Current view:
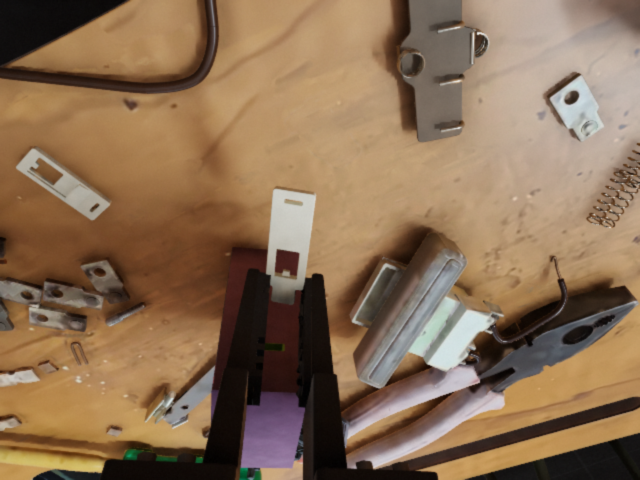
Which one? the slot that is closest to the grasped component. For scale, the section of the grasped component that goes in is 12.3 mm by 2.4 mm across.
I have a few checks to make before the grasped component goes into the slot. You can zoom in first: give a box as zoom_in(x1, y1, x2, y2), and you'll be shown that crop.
zoom_in(130, 160, 360, 390)
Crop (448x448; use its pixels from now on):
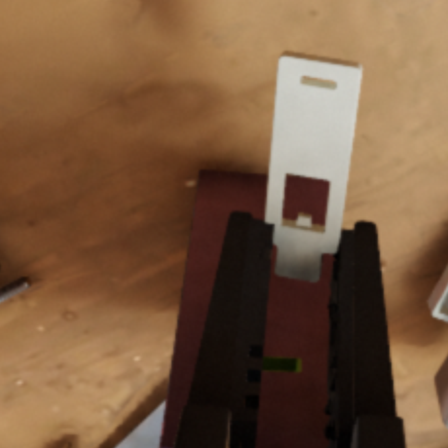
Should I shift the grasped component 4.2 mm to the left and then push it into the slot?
Not yet. Tilt the grasped component's tail end 8° toward the viewer, pivoting on its leading end. Turn it 11° anticlockwise, as seen from its tail end. Then make that move, and guide it straight in.
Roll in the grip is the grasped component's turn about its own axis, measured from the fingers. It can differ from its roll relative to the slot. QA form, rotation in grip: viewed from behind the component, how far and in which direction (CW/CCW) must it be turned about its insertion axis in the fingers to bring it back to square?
9° CCW
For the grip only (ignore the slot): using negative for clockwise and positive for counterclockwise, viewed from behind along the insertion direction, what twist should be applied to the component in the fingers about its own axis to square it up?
9°
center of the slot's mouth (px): x=261, y=363
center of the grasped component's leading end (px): x=297, y=275
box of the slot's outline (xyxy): [225, 355, 297, 371]
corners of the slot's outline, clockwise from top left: x=226, y=355, x=297, y=358, x=297, y=371, x=225, y=368
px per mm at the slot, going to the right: 5.6
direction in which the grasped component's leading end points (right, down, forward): [-0.13, 0.87, 0.47]
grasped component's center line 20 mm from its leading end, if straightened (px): x=310, y=182
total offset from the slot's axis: 4.2 mm
